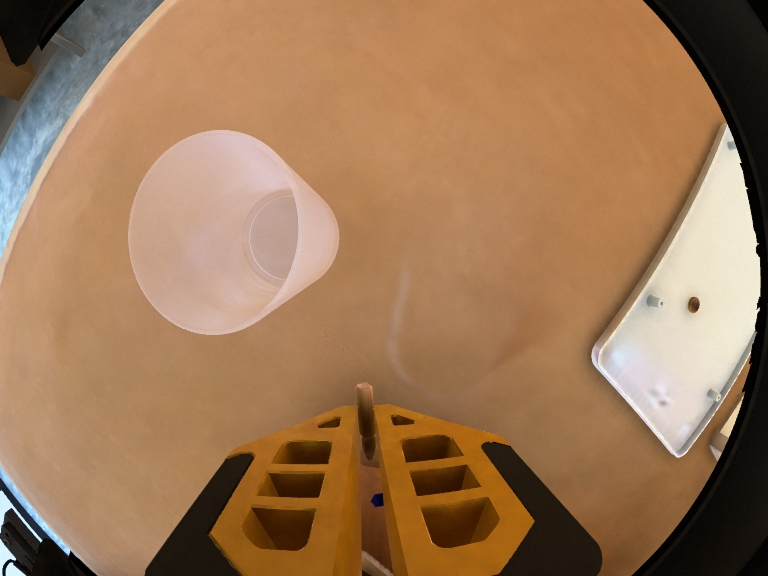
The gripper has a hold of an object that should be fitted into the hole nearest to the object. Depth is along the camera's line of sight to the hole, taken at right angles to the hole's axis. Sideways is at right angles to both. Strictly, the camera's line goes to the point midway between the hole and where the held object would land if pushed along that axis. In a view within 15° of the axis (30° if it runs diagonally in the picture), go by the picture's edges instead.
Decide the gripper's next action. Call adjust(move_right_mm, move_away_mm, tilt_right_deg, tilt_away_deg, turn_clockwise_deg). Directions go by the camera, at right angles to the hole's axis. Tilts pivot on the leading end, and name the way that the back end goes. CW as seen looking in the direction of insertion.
adjust(-2.9, -2.5, -13, -11, 0)
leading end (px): [370, 458]
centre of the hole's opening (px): [379, 500]
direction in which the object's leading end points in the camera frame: [0.05, 0.97, 0.24]
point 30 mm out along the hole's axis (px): [355, 450]
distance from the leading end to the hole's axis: 3.8 mm
